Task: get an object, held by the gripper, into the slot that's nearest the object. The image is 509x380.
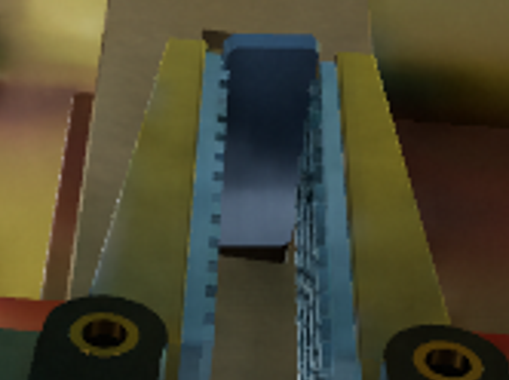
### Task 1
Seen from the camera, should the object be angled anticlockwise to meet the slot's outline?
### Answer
No
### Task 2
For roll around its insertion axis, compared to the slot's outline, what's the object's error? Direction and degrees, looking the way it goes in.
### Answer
Counterclockwise 7°
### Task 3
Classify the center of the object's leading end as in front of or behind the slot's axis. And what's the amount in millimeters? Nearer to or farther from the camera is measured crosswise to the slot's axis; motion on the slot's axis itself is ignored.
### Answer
in front, 6.7 mm
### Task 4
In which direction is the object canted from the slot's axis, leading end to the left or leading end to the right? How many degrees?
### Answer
right, 4 degrees
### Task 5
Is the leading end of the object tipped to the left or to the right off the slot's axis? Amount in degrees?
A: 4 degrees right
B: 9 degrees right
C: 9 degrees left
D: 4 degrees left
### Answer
A
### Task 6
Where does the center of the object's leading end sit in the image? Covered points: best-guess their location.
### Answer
(248,242)
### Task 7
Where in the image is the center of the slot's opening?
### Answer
(238,246)
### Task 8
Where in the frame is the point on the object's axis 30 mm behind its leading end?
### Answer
(270,67)
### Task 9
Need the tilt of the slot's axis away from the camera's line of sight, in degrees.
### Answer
45 degrees
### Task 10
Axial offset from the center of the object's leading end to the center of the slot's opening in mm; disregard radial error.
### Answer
7.7 mm
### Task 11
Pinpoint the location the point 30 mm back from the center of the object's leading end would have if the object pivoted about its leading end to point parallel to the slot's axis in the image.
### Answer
(286,72)
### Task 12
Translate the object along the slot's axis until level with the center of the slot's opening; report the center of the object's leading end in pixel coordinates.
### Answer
(239,281)
